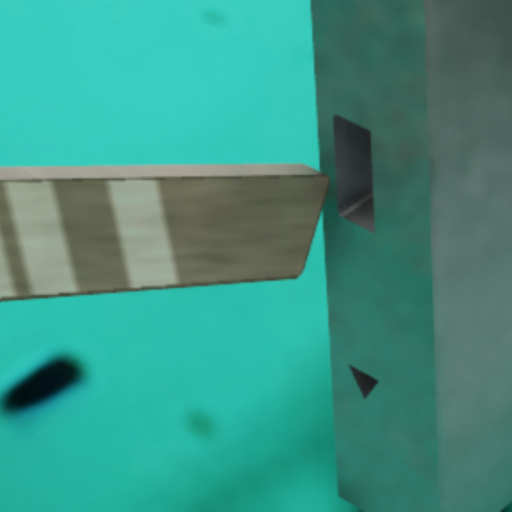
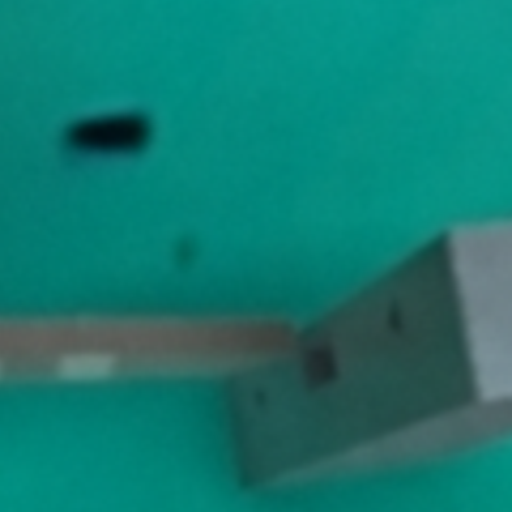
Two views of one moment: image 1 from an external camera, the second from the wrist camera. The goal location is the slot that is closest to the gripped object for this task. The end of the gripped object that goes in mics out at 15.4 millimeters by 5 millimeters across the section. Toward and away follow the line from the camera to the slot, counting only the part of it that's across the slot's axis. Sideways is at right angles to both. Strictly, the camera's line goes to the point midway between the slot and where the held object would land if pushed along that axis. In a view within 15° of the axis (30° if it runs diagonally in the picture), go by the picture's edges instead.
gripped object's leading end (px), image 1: (304, 219)
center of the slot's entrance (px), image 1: (353, 173)
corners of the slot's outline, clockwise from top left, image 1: (332, 112), (370, 130), (374, 233), (338, 215)
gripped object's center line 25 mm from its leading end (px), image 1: (179, 224)
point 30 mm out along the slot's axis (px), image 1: (197, 282)
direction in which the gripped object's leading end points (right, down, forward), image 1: [0.67, 0.00, 0.75]
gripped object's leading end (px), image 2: (267, 346)
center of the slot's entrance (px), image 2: (318, 364)
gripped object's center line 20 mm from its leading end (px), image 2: (164, 347)
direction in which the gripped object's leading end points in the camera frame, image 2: [0.72, -0.05, 0.70]
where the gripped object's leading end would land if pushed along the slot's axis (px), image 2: (301, 341)
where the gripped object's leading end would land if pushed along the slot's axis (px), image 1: (330, 201)
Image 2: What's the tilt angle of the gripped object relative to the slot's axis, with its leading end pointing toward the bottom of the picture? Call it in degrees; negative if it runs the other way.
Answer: +5
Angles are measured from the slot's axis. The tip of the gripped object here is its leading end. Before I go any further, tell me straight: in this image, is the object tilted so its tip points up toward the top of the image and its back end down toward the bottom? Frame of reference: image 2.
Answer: No
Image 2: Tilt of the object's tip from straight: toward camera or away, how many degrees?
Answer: Away, 28°
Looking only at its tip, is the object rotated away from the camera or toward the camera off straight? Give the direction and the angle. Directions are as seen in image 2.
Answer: Away from the camera, 28°
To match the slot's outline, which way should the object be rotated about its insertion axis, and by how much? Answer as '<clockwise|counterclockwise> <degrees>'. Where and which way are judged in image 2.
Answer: clockwise 2
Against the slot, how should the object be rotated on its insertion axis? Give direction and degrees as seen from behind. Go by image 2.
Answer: Clockwise 2°
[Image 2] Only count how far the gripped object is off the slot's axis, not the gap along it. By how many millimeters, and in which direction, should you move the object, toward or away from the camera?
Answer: 7.3 mm toward the camera
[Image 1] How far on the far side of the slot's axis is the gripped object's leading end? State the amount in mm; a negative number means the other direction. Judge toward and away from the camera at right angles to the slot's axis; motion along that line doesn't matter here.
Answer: +8.1
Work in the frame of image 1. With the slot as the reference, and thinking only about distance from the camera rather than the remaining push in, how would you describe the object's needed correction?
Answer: Closer to the camera
